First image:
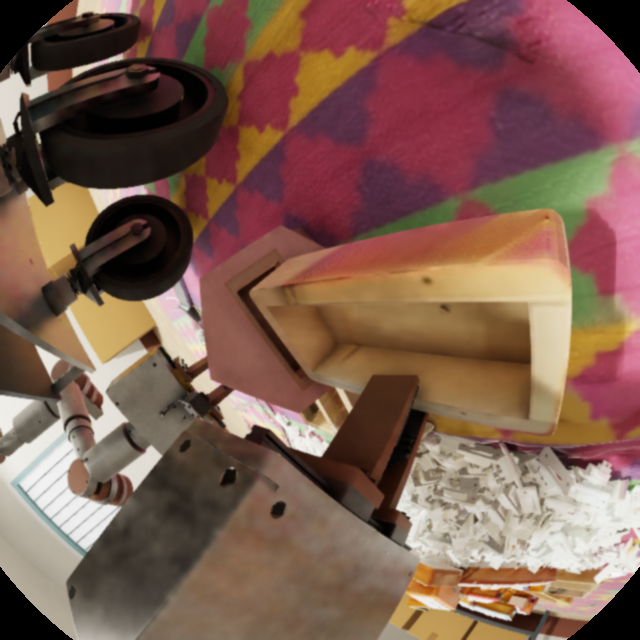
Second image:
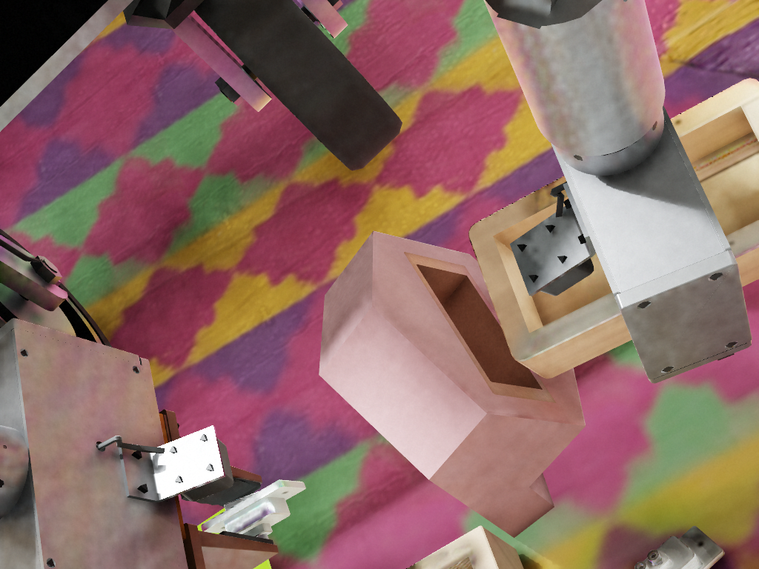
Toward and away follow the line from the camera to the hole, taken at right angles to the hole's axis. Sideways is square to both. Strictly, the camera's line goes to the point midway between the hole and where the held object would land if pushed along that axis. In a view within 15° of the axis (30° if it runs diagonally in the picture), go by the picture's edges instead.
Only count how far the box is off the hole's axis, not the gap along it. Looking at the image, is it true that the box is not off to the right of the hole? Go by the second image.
No

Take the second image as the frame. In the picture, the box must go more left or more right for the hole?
More left

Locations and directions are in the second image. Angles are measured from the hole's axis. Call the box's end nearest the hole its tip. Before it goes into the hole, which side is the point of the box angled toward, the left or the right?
It's angled toward the left.
